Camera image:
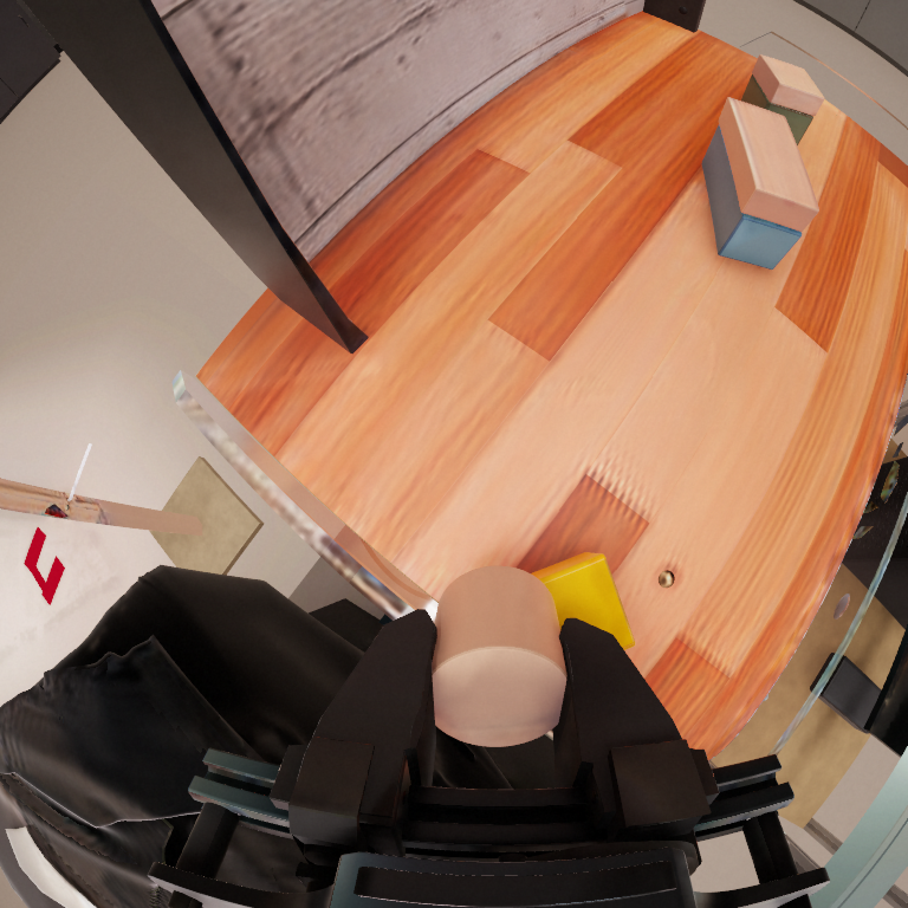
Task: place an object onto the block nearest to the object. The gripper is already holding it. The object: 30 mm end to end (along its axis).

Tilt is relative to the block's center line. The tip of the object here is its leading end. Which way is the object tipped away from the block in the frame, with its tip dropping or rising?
rising
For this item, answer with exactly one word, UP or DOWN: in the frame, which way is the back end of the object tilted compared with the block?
DOWN
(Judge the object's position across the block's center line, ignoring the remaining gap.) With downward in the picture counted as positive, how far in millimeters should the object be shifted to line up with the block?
+3 mm
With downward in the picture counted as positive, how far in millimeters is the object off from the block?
-3 mm
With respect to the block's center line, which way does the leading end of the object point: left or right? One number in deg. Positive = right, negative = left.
-1
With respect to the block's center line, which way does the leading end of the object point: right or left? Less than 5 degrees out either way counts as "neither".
neither
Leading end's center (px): (496, 615)
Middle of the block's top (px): (571, 621)
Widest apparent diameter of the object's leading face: 118 px
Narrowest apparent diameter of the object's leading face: 95 px
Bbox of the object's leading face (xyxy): [437, 564, 555, 659]
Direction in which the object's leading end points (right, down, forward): [0.07, -0.27, 0.96]
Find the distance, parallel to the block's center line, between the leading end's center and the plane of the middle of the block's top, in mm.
Hard to tell from nearly end-on: about 4 to 17 mm. A look from the side would help.
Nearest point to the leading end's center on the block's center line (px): (576, 627)
